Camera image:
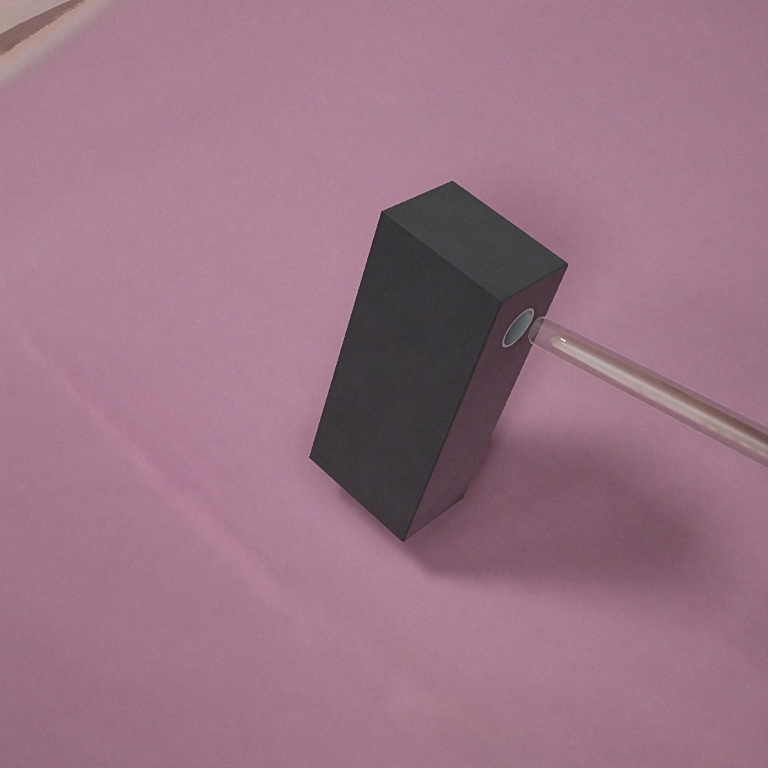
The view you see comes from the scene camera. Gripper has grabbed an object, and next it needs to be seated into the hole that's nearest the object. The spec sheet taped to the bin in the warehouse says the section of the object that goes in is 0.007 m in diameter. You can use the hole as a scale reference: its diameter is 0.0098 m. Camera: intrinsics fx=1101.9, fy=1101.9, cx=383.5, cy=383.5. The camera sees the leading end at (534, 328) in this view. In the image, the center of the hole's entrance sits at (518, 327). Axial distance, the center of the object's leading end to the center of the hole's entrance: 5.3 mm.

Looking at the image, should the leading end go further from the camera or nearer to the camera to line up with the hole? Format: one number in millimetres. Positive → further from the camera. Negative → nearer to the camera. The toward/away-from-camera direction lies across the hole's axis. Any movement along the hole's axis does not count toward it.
+6.4

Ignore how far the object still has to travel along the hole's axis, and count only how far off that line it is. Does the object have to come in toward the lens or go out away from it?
out

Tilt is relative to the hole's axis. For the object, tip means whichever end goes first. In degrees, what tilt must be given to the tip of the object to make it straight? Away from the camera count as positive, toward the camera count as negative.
-2°

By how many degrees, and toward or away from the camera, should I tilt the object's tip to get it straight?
2 degrees, toward the camera.

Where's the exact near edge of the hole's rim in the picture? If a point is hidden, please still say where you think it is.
(512, 323)

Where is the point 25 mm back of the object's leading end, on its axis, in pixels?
(632, 378)

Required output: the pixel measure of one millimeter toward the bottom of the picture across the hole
4.3

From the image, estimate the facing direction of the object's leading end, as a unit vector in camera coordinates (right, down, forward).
[-0.79, -0.45, 0.42]

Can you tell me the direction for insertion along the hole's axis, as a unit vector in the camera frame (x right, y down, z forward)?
[-0.71, -0.60, 0.37]

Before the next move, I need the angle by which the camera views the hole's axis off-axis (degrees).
72

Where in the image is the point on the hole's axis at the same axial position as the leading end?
(535, 341)

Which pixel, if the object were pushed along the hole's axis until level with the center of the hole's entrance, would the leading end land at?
(517, 314)
